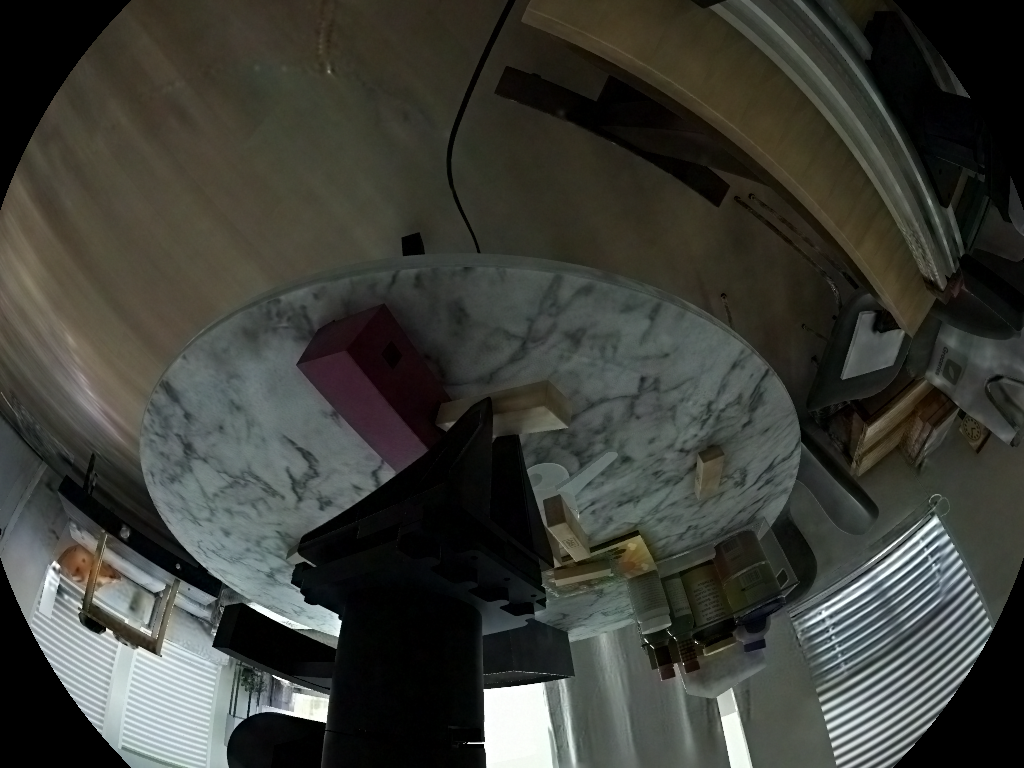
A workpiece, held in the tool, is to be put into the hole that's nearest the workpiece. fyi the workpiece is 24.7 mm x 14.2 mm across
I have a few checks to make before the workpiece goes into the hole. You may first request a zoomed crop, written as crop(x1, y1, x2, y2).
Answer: crop(340, 320, 590, 570)
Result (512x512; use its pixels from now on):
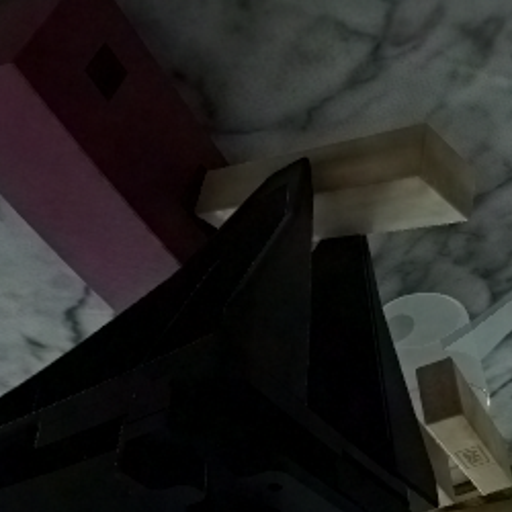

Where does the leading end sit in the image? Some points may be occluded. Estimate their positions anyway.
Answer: (227, 210)

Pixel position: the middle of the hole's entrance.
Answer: (212, 211)

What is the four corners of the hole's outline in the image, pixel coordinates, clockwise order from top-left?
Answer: (200, 161), (243, 218), (225, 259), (179, 203)

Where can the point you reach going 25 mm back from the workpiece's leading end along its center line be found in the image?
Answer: (290, 200)

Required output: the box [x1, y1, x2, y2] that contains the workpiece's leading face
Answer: [192, 170, 260, 249]

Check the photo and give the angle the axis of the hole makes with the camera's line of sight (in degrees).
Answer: 52 degrees

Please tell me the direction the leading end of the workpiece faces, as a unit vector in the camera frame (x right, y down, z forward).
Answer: [-0.79, 0.18, 0.58]

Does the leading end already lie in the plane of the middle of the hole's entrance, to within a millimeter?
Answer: no

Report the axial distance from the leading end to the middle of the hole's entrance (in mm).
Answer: 6 mm

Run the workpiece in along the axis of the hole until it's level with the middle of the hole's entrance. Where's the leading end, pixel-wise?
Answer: (212, 211)

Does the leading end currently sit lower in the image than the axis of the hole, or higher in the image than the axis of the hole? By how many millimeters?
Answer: 0 mm

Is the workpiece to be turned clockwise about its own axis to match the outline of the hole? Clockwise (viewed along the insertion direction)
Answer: yes

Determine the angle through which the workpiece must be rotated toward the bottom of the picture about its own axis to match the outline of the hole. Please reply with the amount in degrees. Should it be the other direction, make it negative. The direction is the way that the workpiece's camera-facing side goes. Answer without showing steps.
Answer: -13

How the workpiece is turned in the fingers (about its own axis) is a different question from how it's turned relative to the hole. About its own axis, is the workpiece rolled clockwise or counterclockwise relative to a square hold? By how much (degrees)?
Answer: counterclockwise, 14 degrees

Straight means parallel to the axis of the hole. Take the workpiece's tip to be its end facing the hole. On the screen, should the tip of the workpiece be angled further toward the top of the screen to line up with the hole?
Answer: Yes

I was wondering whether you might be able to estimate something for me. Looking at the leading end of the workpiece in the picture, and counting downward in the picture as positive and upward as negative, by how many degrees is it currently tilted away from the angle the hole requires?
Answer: +4°

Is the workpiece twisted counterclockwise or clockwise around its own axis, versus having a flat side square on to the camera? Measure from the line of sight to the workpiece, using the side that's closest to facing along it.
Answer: clockwise

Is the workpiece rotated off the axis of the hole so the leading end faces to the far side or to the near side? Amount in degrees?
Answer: far side, 9 degrees
